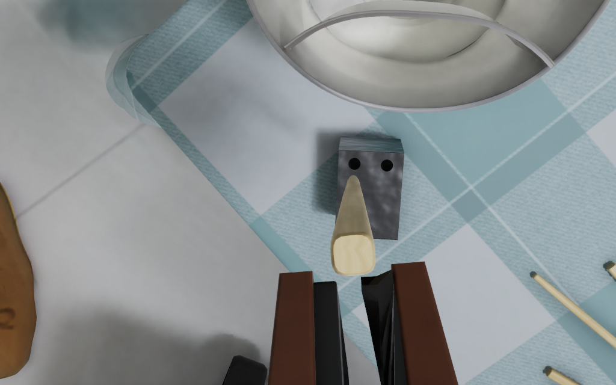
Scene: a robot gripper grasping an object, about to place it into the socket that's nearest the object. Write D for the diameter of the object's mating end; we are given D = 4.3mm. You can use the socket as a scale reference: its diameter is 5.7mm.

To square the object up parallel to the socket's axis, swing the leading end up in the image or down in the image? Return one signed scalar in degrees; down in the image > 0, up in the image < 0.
-12

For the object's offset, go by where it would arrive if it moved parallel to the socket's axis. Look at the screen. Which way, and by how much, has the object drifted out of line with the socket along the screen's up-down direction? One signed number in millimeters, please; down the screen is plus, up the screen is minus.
-1.5 mm

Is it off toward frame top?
Yes

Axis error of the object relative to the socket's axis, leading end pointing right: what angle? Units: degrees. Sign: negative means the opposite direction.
0
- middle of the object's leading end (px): (353, 179)
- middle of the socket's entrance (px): (354, 163)
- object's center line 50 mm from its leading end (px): (353, 185)
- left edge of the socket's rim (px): (348, 163)
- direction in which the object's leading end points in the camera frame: [0.07, -0.06, 1.00]
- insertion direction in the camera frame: [0.08, -0.28, 0.96]

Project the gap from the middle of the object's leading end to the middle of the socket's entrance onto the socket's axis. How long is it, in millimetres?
Hard to tell when looking along the axis: about 9 to 42 mm. A side view would settle it.
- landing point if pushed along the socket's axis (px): (354, 160)
